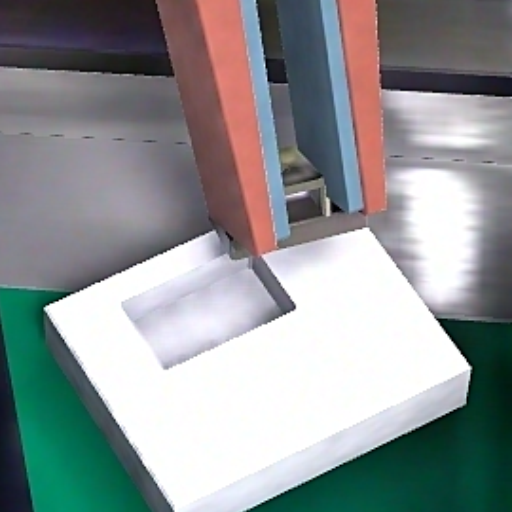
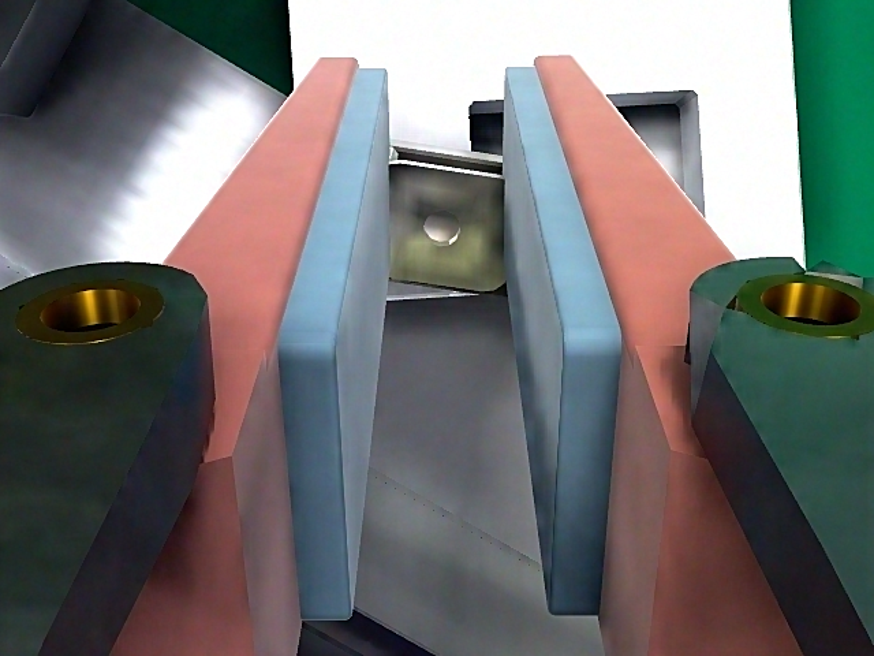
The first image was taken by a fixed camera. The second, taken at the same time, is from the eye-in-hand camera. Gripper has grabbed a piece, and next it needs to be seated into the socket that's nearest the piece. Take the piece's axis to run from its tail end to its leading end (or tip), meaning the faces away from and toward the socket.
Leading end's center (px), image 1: (287, 221)
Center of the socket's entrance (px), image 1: (208, 305)
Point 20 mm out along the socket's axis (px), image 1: (209, 243)
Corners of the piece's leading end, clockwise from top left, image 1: (207, 216), (341, 183), (369, 227), (232, 261)
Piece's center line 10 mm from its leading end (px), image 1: (284, 178)
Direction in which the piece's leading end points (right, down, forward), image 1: [0.12, 0.79, 0.60]
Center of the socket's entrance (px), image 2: (587, 165)
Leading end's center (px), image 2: (431, 212)
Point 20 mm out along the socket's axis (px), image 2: (625, 136)
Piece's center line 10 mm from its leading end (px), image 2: (430, 232)
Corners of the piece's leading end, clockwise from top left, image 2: (325, 128), (557, 164), (532, 291), (310, 258)
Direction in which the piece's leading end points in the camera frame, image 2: [0.01, -0.33, 0.95]
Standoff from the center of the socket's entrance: 6.7 mm
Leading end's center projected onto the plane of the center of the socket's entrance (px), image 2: (429, 217)
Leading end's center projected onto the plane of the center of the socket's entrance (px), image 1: (286, 242)
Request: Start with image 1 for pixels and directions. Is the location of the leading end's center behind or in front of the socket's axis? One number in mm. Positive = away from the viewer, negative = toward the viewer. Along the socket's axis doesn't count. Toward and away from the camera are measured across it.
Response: 15.2
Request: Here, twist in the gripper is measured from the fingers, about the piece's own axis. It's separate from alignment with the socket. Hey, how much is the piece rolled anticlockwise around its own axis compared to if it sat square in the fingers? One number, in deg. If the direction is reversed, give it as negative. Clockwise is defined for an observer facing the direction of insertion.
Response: -9.0
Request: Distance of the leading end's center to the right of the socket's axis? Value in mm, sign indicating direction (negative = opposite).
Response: 14.1
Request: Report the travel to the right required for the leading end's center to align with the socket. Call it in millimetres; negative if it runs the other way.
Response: -14.1
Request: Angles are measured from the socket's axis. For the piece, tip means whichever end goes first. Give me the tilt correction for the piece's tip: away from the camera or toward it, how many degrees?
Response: Away from the camera, 18.2°
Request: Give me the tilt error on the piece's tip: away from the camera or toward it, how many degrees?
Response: Toward the camera, 18.2°
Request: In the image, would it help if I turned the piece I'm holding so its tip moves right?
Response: No
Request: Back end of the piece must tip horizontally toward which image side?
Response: Right
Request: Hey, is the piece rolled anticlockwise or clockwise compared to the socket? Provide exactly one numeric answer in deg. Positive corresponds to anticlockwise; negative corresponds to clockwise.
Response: -11.8
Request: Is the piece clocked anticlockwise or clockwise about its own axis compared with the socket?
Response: Clockwise
